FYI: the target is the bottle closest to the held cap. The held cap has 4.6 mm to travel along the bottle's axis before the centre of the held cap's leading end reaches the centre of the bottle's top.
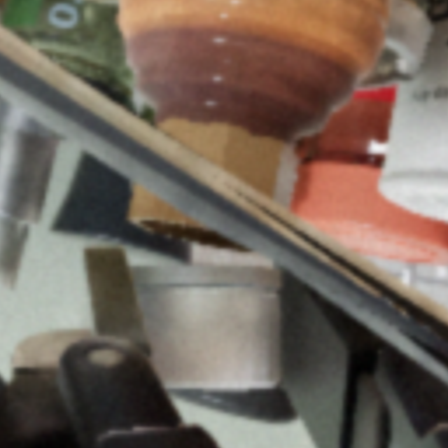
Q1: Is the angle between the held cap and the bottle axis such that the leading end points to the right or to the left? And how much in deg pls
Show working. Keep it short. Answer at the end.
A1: Leading end at (193, 270)
10 mm back along its center line: (194, 329)
If it were straight, that would be at (181, 327)
The difference has a component of 13.8 px to the right
At about 5.93 px/mm, that's 13.8 / 5.93 = 2.3 mm
Its rear end leans asin(2.3 / 10) = 13° that way, so its leading end points to the left
=> Left, 13°
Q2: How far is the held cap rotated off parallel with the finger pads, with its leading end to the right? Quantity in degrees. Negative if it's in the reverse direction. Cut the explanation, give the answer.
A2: 0
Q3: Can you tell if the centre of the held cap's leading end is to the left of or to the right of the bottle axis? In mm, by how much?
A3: Left, 0.3 mm
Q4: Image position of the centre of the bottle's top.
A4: (202, 236)
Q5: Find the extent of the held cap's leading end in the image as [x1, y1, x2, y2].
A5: [107, 263, 282, 276]
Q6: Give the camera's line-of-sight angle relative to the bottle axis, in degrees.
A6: 83°
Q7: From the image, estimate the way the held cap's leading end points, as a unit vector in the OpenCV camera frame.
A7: [0.01, -0.97, 0.22]
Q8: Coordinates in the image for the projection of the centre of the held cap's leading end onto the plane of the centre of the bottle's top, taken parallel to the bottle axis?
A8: (198, 244)
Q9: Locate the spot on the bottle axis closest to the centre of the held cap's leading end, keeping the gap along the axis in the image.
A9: (196, 264)
